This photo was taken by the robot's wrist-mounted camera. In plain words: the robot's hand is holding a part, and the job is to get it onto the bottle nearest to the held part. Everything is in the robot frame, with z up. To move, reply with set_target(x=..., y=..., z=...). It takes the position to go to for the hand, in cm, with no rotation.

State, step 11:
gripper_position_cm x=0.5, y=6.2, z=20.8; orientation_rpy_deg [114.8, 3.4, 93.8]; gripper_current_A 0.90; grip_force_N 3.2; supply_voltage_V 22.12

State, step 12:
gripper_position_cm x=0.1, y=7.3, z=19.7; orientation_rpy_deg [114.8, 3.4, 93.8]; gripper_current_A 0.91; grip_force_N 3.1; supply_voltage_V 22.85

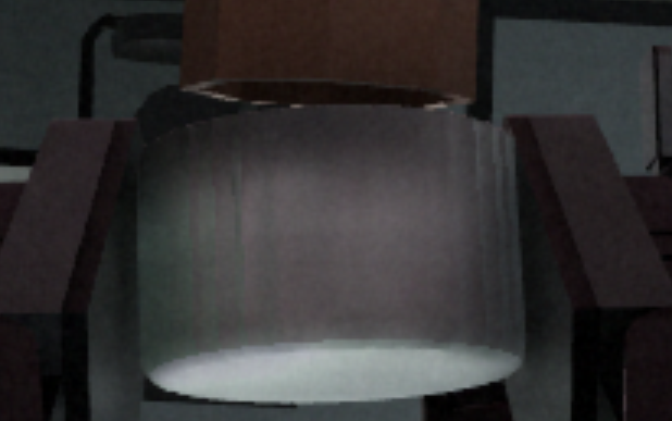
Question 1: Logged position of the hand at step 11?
x=0.5, y=6.2, z=20.8
